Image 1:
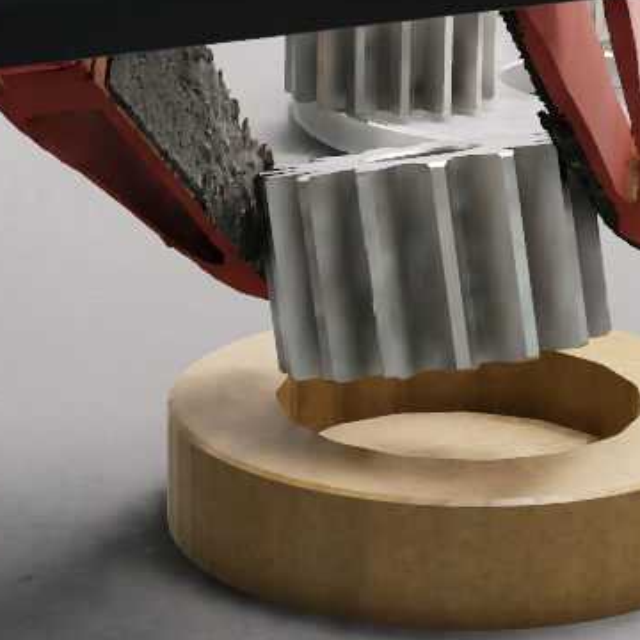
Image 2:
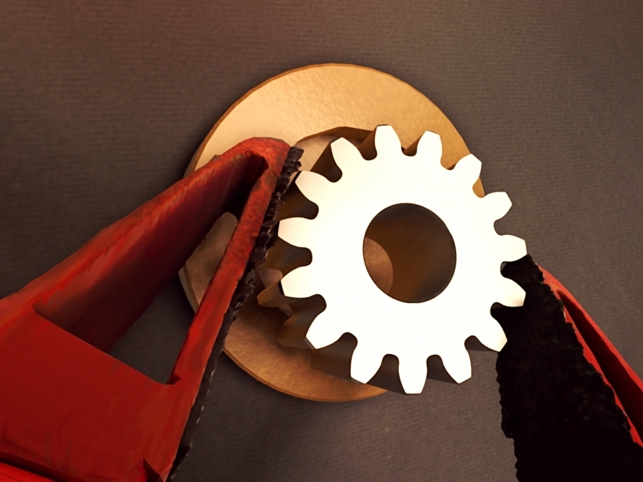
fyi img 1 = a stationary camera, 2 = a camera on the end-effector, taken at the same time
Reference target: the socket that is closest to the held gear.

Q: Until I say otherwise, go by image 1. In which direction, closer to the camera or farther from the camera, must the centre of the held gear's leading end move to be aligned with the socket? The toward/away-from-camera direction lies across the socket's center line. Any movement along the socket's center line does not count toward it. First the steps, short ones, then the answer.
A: Image 1: leading end at (446, 350), socket at (460, 395)
Image 2: leading end at (357, 272), socket at (355, 233)
Let g be the gap along the axis, d the offset away from image 1's camera, and s the offset to the right in image 1
s ≈ -2.0 mm
In image 1 it looks 5.6 mm out along the axis: 0.95 g + 0.33 d = 5.6
In image 2 it looks 8.0 mm across the axis (down is positive): -0.98 d + 0.21 s = 8.0
Solving: g = 8.9 mm, d = -8.6 mm
=> Farther
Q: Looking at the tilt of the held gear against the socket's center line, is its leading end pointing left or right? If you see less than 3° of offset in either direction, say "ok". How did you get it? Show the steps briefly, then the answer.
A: Leading end at (446, 350)
20 mm back along its center line: (425, 194)
If it were straight, that would be at (450, 198)
The difference has a component of 24.8 px left
At about 8.0 px/mm, that's 24.8 / 8.0 = 3.1 mm
Its rear end leans asin(3.1 / 20) = 9° that way, so its leading end points right
=> Right
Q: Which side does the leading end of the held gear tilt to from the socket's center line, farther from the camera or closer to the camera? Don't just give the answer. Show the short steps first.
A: If it were straight, the held gear would be seen about 72° from end-on
It's seen about 82° from end-on
Its rear end leans 82 - 72 = 10° farther from the camera, so its leading end points closer to the camera
=> Closer
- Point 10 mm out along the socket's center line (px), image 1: (462, 322)
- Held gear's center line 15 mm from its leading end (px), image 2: (385, 261)
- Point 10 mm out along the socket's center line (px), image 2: (376, 233)
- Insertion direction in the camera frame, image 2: [-0.37, -0.01, 0.93]
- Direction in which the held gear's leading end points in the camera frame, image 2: [-0.25, 0.19, 0.95]
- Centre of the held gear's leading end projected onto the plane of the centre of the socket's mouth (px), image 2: (340, 269)
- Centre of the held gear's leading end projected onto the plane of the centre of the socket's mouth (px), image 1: (444, 417)
